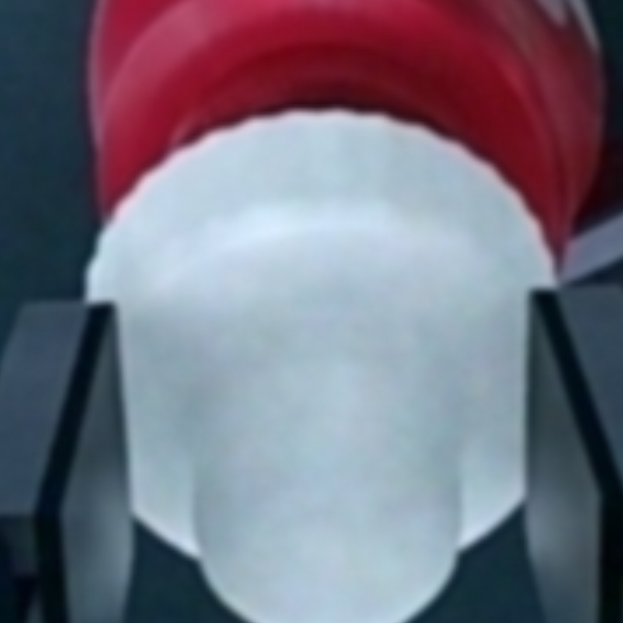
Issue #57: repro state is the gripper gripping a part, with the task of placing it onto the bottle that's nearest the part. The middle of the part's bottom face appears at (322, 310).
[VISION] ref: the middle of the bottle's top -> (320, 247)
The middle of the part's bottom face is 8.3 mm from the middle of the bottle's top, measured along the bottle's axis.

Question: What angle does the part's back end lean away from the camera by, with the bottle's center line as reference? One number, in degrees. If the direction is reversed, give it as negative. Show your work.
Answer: If it were straight, the part would be seen about 22° from end-on
It's seen about 36° from end-on
Its back end leans 36 - 22 = 14° farther from the camera, so its leading end points closer to the camera
Final answer: 14
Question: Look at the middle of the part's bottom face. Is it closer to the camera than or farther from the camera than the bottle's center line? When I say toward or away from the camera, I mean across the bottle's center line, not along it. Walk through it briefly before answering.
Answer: Leading end at (322, 310), bottle at (320, 247)
Gap along the axis ≈ 8.3 mm
Pushed straight on, it lands at (326, 274)
Its miss has a component of 26.6 px farther from the camera
Scale that way ≈ 10.87 px/mm
Offset = 26.6 / 10.87 = 2.4 mm
Final answer: farther
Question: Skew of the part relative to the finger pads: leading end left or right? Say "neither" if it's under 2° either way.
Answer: neither
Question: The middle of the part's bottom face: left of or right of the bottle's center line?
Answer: right
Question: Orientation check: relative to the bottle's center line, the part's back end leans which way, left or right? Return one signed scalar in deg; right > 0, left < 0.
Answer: 5
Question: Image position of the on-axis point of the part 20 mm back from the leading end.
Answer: (326, 468)
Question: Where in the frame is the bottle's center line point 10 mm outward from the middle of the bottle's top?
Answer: (314, 289)
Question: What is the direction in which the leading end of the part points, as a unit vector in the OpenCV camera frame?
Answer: [-0.03, -0.55, 0.83]
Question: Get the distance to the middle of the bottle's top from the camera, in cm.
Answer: 18.1 cm
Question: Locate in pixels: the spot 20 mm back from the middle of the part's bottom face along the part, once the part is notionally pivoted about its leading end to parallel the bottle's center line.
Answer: (309, 412)
